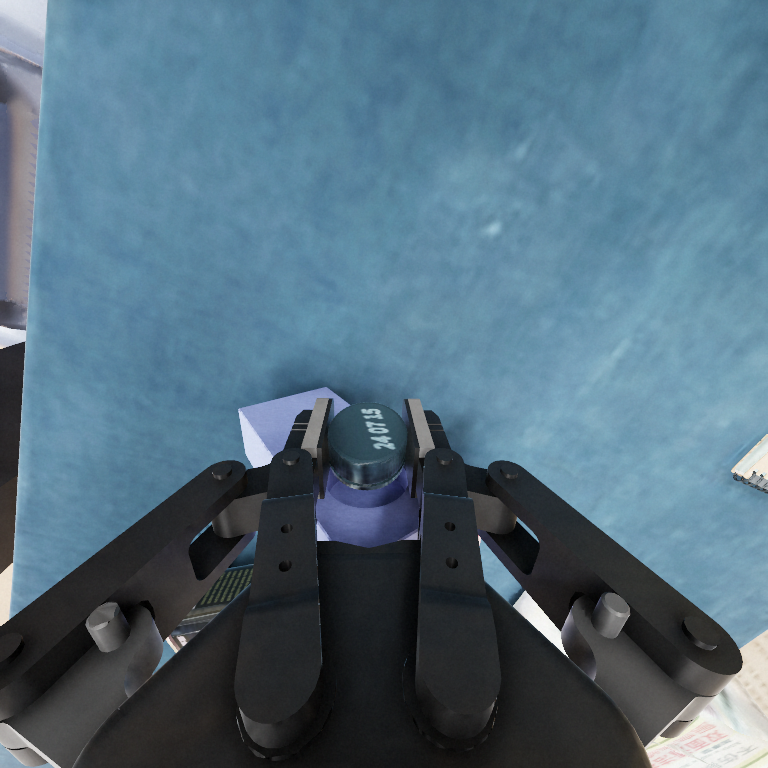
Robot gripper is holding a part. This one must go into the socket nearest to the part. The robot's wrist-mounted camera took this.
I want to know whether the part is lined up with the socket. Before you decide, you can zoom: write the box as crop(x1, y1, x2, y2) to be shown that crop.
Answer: crop(270, 360, 450, 540)
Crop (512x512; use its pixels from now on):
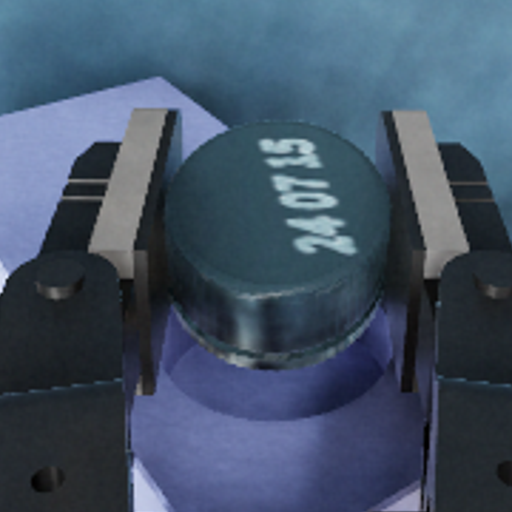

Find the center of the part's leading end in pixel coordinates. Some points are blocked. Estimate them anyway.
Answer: [277, 272]

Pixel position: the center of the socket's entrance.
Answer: [277, 335]

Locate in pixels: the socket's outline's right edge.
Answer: [394, 335]

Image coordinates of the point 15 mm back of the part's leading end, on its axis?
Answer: [280, 210]

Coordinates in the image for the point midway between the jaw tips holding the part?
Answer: [279, 185]

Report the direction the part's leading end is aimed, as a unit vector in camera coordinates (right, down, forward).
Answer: [-0.06, 0.70, 0.71]

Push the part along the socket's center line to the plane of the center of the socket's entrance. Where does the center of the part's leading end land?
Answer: [276, 328]

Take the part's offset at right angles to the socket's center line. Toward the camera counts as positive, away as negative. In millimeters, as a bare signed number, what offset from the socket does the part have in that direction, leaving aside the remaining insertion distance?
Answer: -1.6

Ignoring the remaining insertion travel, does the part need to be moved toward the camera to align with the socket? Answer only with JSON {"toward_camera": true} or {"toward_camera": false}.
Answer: {"toward_camera": true}

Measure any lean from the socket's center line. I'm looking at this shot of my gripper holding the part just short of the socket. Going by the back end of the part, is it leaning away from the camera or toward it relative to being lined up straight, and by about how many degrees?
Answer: Toward the camera, 21°

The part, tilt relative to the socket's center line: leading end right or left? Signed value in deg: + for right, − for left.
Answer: -1

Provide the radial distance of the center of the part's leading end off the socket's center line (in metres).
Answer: 0.0016 m

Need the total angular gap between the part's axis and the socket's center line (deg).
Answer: 21 degrees
